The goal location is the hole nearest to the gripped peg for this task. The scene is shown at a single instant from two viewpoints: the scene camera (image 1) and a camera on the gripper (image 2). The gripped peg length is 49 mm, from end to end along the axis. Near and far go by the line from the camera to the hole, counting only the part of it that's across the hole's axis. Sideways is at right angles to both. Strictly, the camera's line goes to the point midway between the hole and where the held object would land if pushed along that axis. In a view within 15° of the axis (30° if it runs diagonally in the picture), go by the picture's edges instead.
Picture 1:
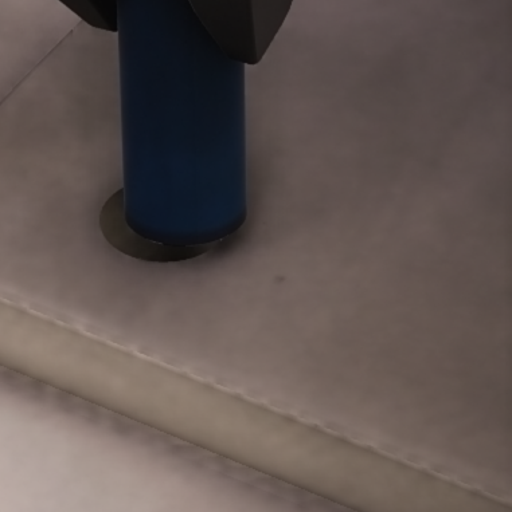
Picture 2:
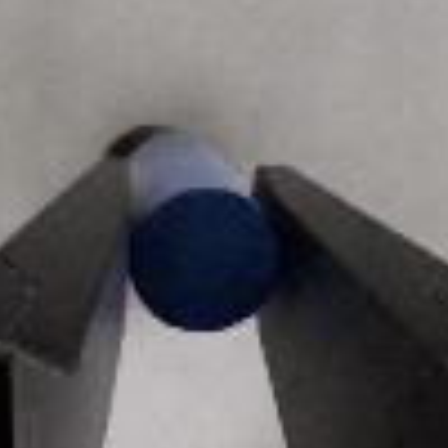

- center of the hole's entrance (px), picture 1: [164, 218]
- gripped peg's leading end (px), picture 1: [185, 215]
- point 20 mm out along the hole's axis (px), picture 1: [163, 100]
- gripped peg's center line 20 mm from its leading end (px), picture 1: [182, 83]
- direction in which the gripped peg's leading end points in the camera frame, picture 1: [0.07, 0.82, 0.56]
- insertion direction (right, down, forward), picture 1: [0.06, 0.74, 0.67]
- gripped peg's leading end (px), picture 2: [174, 181]
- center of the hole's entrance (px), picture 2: [152, 176]
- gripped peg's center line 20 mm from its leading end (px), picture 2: [184, 207]
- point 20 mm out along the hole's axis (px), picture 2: [169, 217]
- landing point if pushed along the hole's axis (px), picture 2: [172, 178]
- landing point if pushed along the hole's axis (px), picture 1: [185, 227]

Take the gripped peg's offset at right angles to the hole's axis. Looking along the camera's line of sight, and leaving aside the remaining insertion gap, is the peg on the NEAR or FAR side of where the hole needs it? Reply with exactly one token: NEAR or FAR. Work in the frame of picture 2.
FAR

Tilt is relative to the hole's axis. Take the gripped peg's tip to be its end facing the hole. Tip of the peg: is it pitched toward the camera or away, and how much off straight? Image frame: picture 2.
Away, 8.1°

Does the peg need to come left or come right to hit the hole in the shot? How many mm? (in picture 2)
Left, 2.8 mm

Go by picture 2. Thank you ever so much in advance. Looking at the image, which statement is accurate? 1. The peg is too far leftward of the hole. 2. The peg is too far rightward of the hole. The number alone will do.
2

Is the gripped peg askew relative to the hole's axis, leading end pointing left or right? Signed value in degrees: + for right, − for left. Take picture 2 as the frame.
1.0

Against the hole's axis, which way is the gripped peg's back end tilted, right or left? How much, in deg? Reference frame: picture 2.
left, 1.0 degrees
